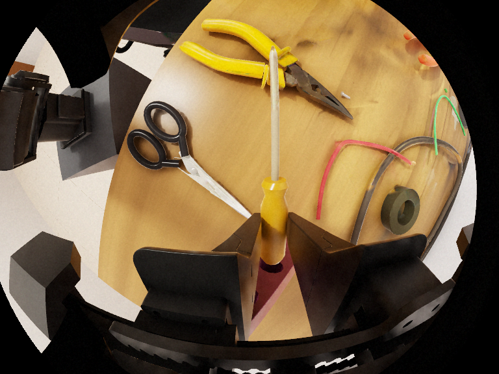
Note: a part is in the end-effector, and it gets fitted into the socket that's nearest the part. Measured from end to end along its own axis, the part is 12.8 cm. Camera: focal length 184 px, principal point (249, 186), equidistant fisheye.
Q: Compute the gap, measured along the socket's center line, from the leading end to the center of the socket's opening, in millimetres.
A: 10.3
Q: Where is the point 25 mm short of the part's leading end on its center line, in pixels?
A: (273, 230)
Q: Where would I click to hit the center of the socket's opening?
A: (271, 265)
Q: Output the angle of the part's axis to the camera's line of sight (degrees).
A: 45
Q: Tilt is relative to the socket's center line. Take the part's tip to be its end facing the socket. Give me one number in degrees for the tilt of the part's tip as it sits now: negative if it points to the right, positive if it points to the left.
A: -9°
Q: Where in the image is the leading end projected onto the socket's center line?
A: (274, 254)
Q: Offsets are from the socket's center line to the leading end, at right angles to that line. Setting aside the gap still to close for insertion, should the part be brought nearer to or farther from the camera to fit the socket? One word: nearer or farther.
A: farther
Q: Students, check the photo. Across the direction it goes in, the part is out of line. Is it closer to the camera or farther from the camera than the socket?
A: Closer
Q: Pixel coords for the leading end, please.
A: (271, 260)
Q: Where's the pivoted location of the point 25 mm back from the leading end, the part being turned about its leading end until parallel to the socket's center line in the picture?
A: (280, 227)
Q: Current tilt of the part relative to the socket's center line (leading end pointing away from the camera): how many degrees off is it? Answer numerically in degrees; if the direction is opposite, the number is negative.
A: 13
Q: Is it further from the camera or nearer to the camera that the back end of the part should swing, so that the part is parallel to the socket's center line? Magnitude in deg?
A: 13° further
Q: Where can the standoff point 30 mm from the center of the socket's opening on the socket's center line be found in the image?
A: (280, 230)
